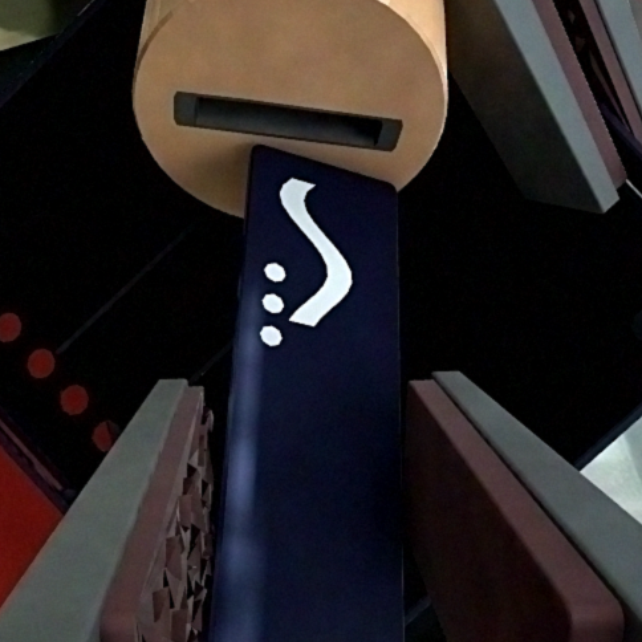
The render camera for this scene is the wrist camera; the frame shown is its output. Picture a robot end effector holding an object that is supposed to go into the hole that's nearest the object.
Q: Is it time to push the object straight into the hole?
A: No. Roll the object 13° counterclockwise, as seen from its back end. Shift the object 6 mm left and 8 mm to the near side. Then guide it straight in.
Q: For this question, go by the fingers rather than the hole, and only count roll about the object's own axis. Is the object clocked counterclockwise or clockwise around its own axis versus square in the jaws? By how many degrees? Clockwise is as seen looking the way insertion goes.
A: clockwise, 20°
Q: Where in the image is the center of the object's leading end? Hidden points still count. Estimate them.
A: [324, 166]
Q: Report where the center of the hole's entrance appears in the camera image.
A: [287, 122]
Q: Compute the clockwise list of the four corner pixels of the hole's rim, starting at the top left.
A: [194, 95], [384, 120], [376, 147], [193, 124]
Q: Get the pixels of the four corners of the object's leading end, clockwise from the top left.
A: [253, 140], [397, 183], [392, 191], [249, 149]
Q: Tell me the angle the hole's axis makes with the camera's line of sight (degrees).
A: 43°
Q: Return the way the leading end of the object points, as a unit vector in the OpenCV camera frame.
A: [0.06, -0.91, 0.41]
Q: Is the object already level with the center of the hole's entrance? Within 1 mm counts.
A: yes
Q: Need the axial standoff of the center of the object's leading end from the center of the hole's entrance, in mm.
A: 0 mm
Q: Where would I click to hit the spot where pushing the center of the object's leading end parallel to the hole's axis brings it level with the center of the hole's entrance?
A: [325, 165]
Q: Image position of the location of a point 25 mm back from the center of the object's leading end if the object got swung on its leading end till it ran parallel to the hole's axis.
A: [319, 308]
